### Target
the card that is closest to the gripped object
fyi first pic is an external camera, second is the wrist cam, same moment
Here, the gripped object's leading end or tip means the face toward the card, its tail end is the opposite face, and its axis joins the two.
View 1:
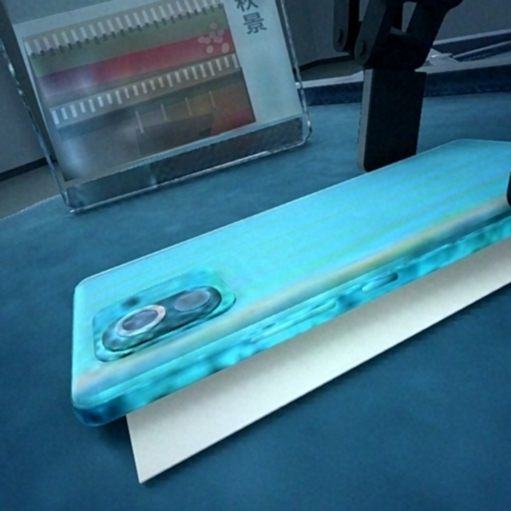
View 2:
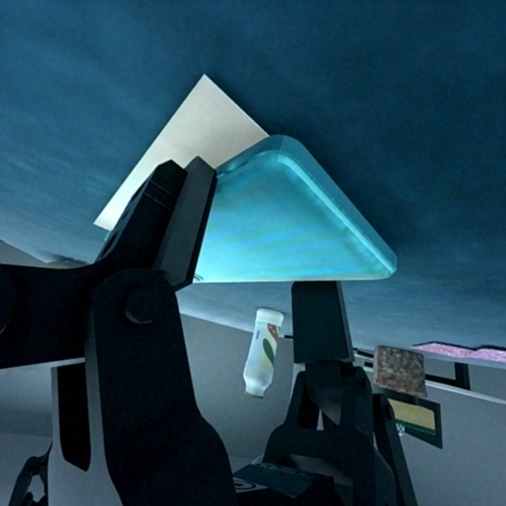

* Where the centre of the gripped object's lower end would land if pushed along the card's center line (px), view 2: (209,235)
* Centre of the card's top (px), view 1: (333,256)
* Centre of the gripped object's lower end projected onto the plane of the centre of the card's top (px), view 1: (334,257)
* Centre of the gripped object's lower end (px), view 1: (332,245)

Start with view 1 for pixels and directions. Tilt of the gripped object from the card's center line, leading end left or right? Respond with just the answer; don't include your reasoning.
Right

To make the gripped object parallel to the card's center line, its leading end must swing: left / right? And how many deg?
2° left
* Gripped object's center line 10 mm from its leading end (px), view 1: (326,215)
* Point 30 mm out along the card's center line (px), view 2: (190,289)

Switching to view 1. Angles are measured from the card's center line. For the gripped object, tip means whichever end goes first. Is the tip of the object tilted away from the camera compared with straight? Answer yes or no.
no

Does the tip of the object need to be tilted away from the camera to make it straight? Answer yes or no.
yes

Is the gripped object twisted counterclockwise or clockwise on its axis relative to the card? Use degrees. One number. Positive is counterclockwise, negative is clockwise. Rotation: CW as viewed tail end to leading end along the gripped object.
-2

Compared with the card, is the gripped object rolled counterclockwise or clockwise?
Clockwise
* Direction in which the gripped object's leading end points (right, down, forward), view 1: [0.27, 0.88, 0.39]
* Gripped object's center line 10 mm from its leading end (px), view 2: (200,259)
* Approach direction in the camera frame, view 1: [0.23, 0.87, 0.44]
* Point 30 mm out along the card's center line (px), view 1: (317,165)
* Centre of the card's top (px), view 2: (208,235)
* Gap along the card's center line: 4.2 mm
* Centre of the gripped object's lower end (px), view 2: (207,242)

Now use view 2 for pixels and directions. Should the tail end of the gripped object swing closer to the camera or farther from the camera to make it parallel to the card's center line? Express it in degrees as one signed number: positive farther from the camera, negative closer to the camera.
0

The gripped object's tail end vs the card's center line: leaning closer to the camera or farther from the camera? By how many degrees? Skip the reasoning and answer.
0°
